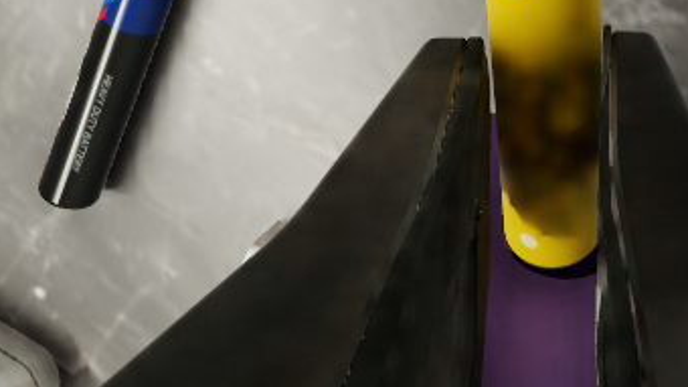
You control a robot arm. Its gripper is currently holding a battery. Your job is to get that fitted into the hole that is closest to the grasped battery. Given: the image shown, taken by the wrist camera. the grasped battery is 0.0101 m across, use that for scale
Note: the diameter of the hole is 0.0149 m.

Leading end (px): [553, 233]
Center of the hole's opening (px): [567, 217]
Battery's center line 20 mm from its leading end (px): [548, 98]
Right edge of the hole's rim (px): [636, 215]
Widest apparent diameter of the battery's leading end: 96 px
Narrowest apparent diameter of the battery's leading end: 80 px
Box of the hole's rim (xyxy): [498, 162, 636, 279]
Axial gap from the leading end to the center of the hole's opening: 2 mm
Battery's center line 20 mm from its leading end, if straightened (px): [548, 102]
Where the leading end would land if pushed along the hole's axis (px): [554, 247]
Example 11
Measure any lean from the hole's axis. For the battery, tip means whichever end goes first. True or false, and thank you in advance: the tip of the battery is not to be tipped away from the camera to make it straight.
False
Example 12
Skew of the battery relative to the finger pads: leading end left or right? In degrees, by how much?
0°
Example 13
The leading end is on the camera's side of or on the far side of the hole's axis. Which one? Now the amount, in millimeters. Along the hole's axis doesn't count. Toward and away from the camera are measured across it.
4 mm to the camera's side
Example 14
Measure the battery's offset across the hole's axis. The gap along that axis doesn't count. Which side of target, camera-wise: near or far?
Near.
